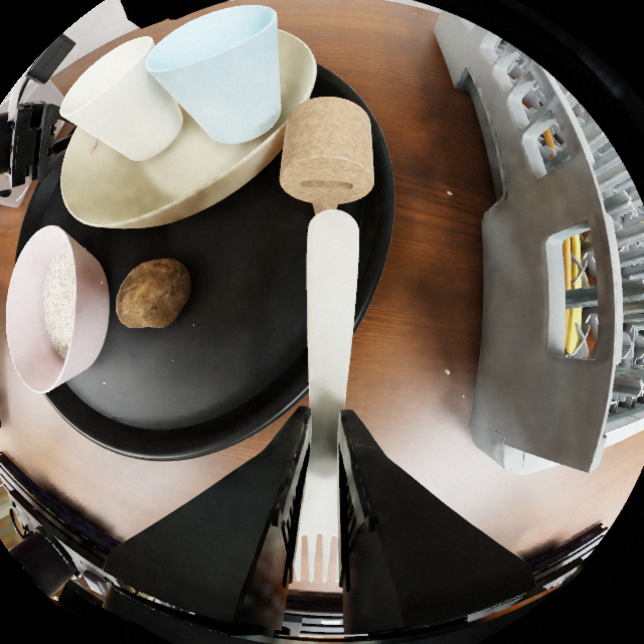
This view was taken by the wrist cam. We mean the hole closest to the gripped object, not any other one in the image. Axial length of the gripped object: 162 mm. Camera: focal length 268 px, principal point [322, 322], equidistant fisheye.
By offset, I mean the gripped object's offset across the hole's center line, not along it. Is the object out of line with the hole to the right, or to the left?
right
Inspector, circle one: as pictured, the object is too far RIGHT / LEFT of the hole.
Right
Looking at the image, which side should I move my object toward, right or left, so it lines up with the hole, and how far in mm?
Left, 3.8 mm
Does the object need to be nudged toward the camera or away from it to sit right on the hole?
Toward it
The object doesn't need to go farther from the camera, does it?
No, it doesn't.
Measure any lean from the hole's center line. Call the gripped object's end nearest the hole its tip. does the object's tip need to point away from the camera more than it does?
no
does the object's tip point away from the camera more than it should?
yes
